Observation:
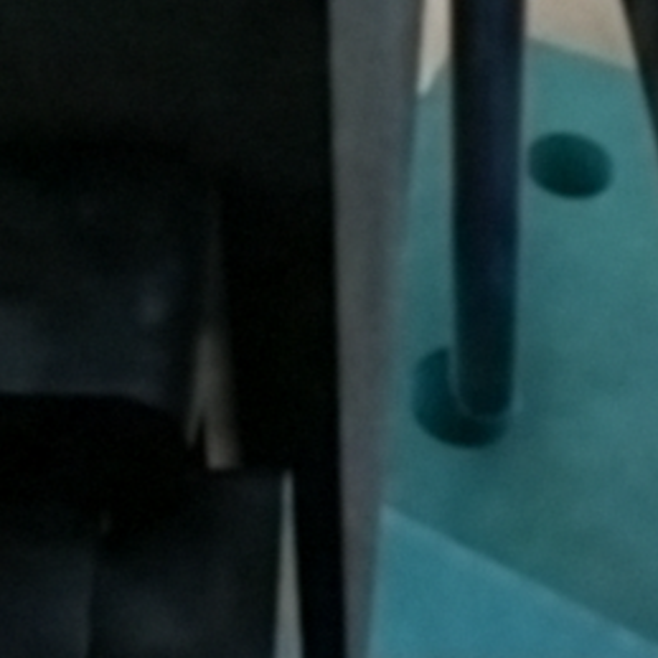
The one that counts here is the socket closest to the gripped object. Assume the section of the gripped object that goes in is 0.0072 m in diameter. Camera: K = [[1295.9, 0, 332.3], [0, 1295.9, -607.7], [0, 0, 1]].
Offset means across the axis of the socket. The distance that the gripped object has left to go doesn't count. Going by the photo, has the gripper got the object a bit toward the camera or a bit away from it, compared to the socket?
A bit toward the camera, 1.9 mm.

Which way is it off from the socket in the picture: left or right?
Right

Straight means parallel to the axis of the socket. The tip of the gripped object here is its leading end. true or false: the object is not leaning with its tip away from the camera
false

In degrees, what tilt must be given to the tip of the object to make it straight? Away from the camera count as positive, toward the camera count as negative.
-4°

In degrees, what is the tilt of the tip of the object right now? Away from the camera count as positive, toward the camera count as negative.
+4°
